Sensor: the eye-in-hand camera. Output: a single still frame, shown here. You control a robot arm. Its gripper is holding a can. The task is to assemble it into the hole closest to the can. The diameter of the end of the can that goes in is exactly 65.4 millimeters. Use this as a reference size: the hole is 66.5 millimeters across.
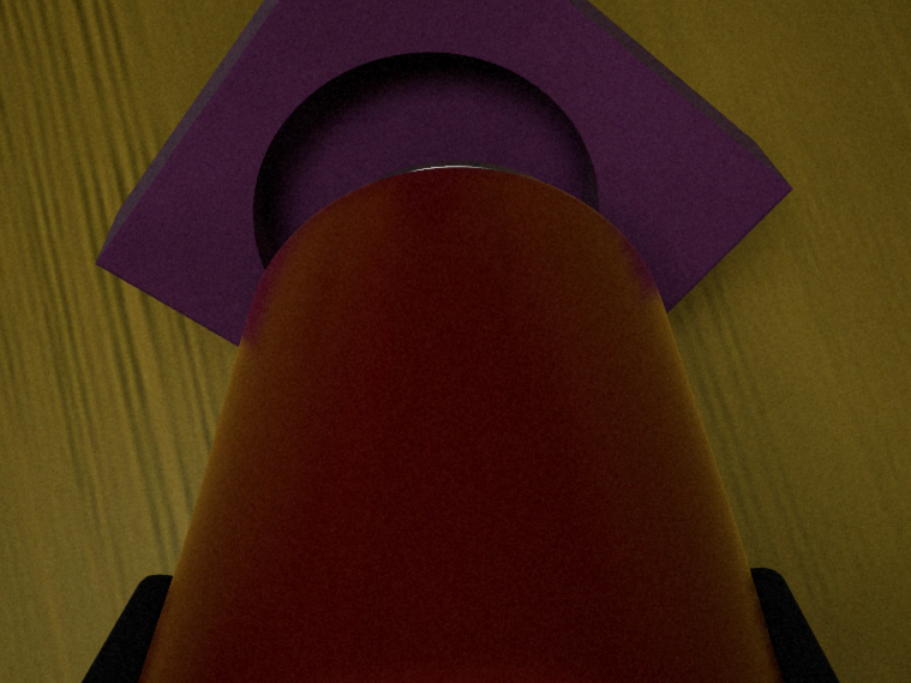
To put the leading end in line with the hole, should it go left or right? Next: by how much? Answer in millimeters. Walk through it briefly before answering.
Leading end at [455, 305], hole at [427, 222]
Gap along the axis ≈ 30.8 mm
Pushed straight in, it lands at [443, 223]
Its miss has a component of 15.8 px right
Scale that way ≈ 5.19 px/mm
Offset = 15.8 / 5.19 = 3.0 mm
Answer: 3.0 mm left

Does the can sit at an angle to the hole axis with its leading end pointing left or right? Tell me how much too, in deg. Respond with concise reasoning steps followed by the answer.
Leading end at [455, 305]
50 mm back along its center line: [456, 504]
If it were straight, that would be at [483, 501]
The difference has a component of 27.0 px left
At about 7.7 px/mm, that's 27.0 / 7.7 = 3.5 mm
Its back end leans asin(3.5 / 50) = 4° that way, so its leading end points right
Answer: 4 degrees right

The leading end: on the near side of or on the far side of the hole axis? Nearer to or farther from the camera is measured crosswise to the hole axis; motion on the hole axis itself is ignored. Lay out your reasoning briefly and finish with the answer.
Leading end at [455, 305], hole at [427, 222]
Gap along the axis ≈ 30.8 mm
Pushed straight in, it lands at [443, 223]
Its miss has a component of 3.4 px to the far side
Scale that way ≈ 4.67 px/mm
Offset = 3.4 / 4.67 = 0.7 mm
Answer: Far side
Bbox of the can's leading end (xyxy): [295, 157, 614, 431]
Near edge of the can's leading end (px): [437, 157]
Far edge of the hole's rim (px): [446, 364]
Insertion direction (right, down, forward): [-0.07, -0.54, 0.84]
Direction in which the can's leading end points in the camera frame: [0.00, -0.54, 0.84]
